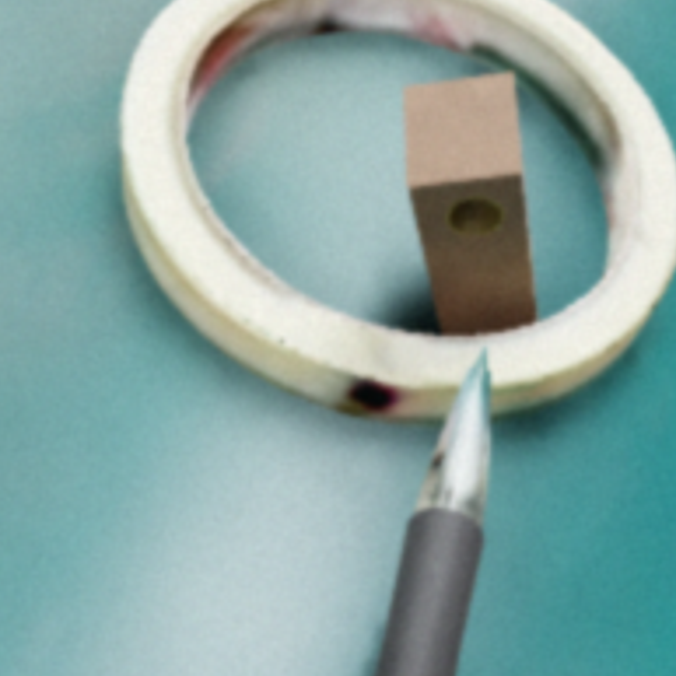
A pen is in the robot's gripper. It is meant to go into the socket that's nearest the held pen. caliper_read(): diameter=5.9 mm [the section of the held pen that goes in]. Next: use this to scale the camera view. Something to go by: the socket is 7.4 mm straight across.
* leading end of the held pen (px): [484, 347]
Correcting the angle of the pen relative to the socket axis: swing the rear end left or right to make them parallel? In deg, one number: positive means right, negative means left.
13
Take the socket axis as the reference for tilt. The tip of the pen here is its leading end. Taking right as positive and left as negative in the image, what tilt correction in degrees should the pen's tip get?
-13°
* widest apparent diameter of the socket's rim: 53 px
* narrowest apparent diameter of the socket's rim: 36 px
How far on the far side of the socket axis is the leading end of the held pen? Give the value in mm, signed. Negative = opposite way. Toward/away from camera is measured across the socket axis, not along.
-3
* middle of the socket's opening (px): [475, 216]
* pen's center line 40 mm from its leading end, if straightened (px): [503, 637]
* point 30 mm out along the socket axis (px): [487, 399]
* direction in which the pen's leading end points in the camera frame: [0.19, -0.89, 0.42]
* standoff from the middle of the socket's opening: 24 mm
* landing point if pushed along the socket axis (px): [475, 204]
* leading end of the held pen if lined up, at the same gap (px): [484, 359]
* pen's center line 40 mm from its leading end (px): [424, 631]
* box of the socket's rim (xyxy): [448, 198, 501, 234]
